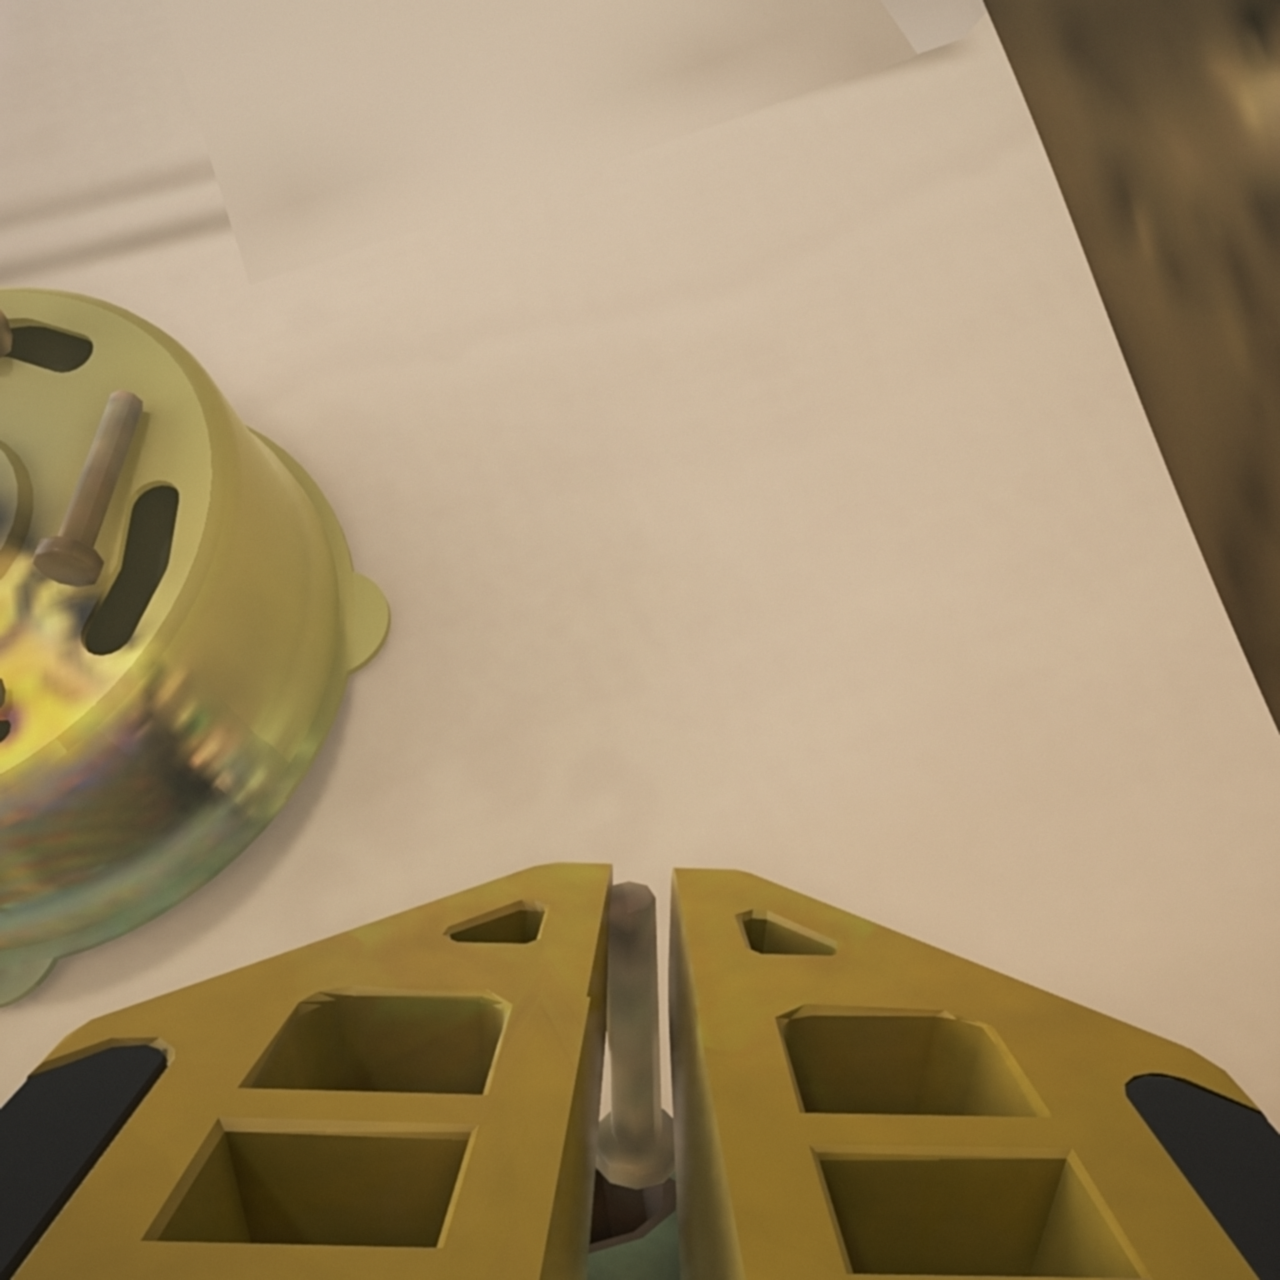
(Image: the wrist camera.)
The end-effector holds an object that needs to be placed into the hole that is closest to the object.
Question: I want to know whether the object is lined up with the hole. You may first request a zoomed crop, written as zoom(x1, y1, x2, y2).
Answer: zoom(230, 590, 920, 1280)
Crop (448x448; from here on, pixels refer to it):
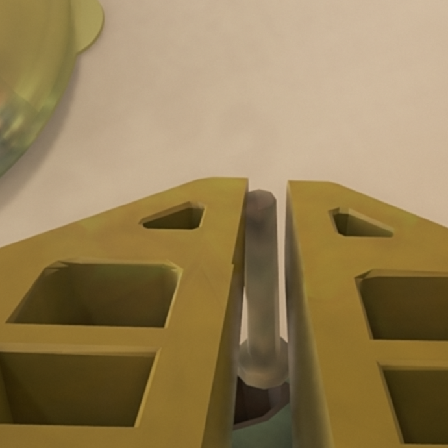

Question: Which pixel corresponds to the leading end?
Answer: (264, 367)

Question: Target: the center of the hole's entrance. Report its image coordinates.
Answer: (237, 399)

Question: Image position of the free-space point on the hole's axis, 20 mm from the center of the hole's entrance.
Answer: (212, 237)

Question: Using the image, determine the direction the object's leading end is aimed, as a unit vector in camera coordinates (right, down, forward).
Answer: [0.03, 0.91, 0.42]

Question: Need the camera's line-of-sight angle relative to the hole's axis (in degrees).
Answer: 60.9°

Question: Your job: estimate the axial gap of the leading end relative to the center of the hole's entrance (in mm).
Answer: 3 mm

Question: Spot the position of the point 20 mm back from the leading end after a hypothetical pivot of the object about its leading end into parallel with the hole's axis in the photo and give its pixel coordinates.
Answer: (239, 204)

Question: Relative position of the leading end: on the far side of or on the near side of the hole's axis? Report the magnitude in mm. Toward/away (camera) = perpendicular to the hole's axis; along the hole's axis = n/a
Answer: Near side, 1 mm

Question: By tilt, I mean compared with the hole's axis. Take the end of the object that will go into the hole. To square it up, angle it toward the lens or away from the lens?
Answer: Toward the lens

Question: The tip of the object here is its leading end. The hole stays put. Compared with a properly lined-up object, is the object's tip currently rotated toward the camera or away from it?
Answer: The tip is rotated 18.4° away from the camera.

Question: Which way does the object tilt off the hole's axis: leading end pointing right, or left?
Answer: Left

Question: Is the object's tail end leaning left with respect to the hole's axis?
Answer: No
